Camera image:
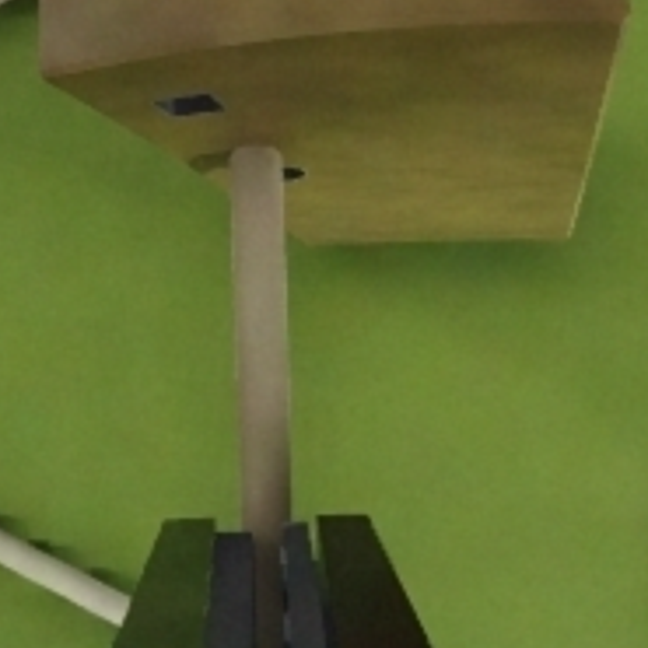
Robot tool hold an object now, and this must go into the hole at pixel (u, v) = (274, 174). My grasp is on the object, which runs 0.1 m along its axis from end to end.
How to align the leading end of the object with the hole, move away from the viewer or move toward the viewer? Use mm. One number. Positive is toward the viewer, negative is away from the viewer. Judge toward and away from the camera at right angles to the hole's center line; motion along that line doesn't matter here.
-10

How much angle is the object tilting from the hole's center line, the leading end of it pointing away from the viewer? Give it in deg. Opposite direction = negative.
+1

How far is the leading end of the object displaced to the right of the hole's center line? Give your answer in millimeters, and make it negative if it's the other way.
-2

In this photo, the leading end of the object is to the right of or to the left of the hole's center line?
left
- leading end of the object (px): (255, 150)
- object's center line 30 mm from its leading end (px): (266, 512)
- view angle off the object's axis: 73 degrees
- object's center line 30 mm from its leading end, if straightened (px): (267, 511)
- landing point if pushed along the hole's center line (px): (255, 147)
